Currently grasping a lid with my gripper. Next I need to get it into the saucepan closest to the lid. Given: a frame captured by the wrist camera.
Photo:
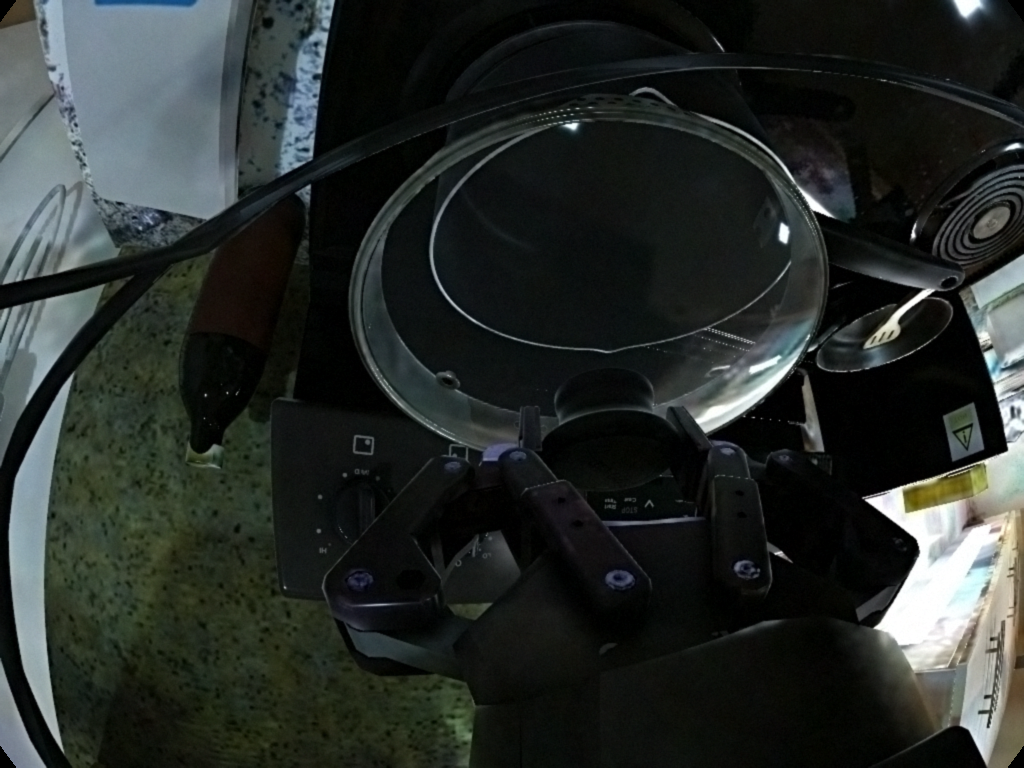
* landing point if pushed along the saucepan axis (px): (583, 247)

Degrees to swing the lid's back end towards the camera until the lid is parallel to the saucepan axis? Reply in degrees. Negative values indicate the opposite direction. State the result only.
-14.8

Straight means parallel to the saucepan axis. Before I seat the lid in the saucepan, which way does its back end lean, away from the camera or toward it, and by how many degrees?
Toward the camera, by 14.8 degrees.

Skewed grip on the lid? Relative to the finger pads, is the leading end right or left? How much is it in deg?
right, 0.2 degrees
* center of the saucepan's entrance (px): (622, 266)
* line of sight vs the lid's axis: 44.1 degrees
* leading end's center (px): (592, 306)
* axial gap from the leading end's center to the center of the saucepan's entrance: 36 mm
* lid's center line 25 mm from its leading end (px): (597, 347)

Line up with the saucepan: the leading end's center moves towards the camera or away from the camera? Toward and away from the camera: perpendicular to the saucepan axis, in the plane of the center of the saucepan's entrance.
away

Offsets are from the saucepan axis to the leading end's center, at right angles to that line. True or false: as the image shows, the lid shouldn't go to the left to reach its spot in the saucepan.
True

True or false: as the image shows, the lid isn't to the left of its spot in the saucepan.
False
